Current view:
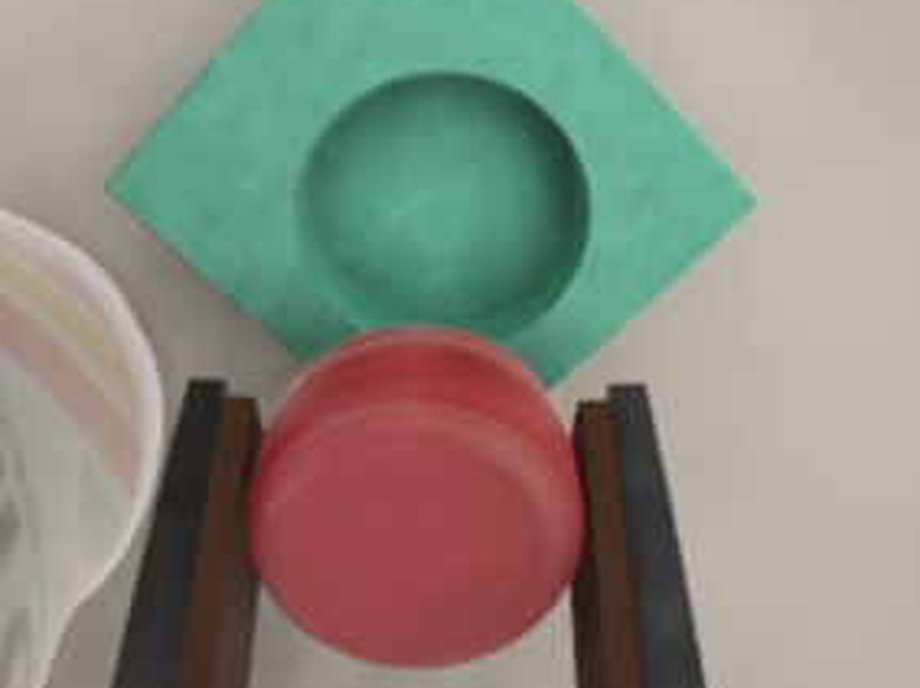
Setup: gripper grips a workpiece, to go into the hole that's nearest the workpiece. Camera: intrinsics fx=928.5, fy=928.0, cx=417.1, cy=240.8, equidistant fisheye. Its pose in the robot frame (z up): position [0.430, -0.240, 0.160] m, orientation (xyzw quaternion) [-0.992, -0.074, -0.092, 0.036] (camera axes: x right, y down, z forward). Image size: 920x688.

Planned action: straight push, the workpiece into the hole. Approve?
No. Tilt the workpiece's back end 5 degrees further from the camera, pivoting on its leading end. Move the workpiece 2.4 mm to the right and 22.5 mm nearer to the camera. Then push it straight in.
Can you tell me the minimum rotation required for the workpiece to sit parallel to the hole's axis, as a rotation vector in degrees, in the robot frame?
[5, 1, 1]
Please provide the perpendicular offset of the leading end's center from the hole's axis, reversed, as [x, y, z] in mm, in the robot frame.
[-2.1, 20.5, 9.2]
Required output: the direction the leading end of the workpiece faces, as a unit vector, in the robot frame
[0.15, 0.34, -0.93]
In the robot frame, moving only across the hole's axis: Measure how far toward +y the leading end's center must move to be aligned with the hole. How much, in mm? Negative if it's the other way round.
20.5
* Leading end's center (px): [417, 460]
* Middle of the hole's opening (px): [442, 219]
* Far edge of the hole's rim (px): [439, 353]
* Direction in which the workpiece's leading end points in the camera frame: [0.02, -0.26, 0.97]
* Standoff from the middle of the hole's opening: 14.2 mm
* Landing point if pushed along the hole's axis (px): [419, 396]
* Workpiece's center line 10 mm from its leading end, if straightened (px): [415, 516]
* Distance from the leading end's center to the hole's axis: 22.6 mm
